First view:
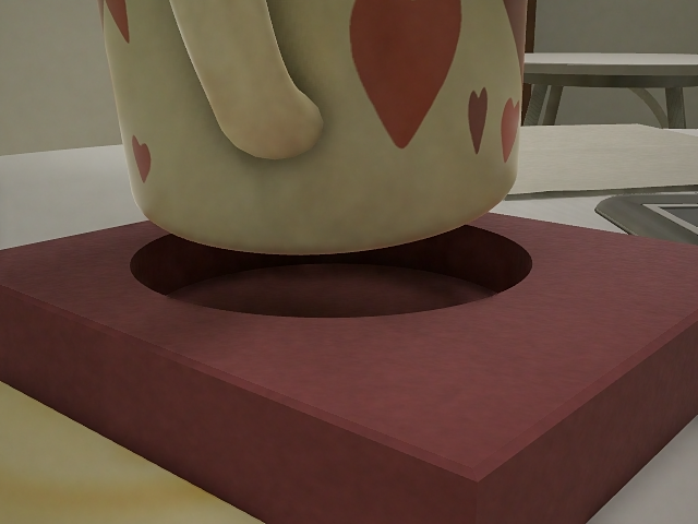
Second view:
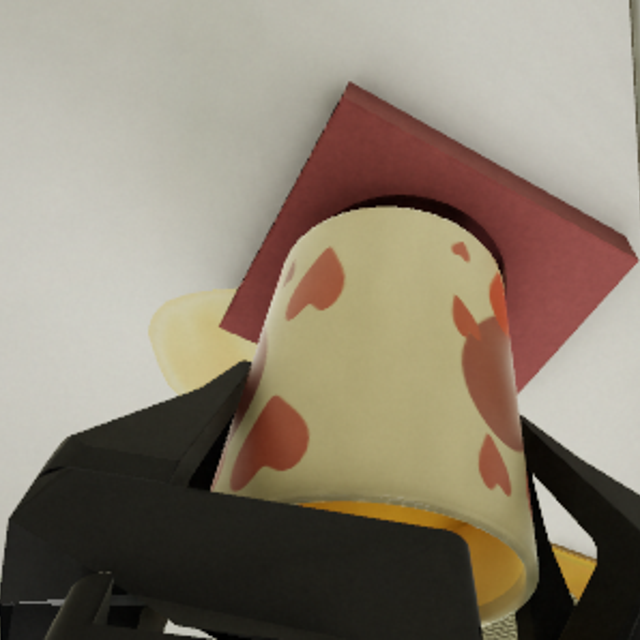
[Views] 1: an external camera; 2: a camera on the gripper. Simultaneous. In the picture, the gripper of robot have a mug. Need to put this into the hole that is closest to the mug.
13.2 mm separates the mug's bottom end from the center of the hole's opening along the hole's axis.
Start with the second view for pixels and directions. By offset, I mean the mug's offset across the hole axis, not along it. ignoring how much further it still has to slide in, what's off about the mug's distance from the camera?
it's too close

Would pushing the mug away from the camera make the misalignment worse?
No

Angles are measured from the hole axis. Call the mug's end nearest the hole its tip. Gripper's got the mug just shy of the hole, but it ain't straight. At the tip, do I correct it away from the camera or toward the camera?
Away

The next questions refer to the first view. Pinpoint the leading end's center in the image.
(326, 181)

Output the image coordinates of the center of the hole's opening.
(332, 252)

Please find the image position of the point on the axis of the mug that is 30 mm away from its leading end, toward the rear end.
(317, 38)

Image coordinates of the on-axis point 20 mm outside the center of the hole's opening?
(331, 156)

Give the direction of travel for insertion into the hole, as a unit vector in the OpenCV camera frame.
[0.00, 0.96, 0.27]

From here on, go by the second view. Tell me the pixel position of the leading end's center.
(392, 289)

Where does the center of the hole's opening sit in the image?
(402, 287)

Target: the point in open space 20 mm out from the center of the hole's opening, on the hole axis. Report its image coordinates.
(400, 319)

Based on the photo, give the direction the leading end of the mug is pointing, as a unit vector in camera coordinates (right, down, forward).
[0.03, -0.62, 0.79]

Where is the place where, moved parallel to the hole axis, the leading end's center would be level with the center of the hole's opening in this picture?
(394, 269)

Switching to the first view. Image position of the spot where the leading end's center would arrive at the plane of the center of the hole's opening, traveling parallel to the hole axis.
(326, 242)

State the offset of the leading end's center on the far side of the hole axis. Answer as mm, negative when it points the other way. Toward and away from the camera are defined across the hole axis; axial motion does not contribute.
8.9

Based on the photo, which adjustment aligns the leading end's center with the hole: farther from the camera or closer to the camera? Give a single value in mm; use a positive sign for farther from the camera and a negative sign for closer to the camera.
-8.9

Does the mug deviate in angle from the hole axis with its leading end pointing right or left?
Right

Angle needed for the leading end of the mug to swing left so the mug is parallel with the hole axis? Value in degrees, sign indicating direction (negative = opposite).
3
